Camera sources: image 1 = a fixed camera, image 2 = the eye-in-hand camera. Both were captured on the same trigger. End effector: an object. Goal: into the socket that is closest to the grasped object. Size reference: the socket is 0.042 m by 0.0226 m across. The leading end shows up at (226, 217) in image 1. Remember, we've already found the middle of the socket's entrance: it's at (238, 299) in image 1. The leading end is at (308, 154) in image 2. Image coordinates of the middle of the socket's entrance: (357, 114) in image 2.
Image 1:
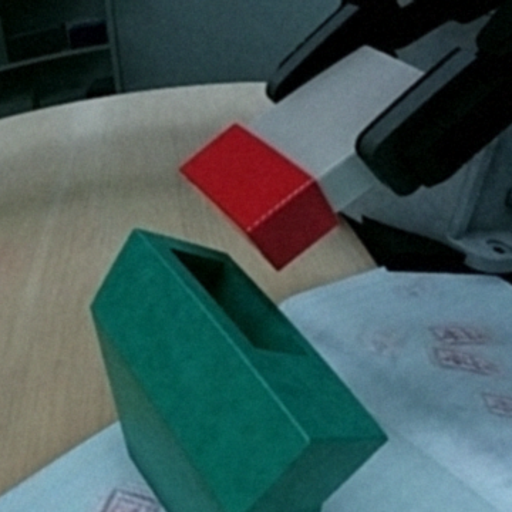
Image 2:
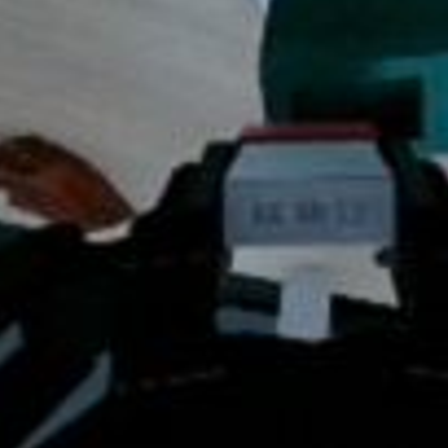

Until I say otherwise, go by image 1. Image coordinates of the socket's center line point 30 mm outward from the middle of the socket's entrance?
(308, 208)
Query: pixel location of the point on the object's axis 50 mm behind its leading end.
(372, 108)
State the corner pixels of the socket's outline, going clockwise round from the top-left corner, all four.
(168, 247), (225, 262), (310, 357), (255, 348)
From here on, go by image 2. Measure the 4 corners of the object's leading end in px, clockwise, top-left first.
(244, 124), (371, 123), (371, 184), (245, 186)
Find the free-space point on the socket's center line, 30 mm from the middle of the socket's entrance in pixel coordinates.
(367, 165)
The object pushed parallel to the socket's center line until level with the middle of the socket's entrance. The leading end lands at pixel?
(307, 130)
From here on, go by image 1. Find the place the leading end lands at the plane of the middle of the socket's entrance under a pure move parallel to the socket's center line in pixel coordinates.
(195, 261)
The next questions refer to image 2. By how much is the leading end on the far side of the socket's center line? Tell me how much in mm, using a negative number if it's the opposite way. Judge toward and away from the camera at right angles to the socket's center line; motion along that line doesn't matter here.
3.6
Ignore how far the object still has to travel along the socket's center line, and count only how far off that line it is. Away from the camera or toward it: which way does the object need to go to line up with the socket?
toward
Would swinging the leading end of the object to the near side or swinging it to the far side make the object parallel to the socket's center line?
near side
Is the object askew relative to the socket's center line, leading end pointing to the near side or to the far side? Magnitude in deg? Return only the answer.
far side, 20.7 deg
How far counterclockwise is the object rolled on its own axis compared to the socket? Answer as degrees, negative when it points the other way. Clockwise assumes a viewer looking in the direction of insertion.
-4.8
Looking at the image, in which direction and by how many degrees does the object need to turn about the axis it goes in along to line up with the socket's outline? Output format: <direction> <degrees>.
counterclockwise 4.8
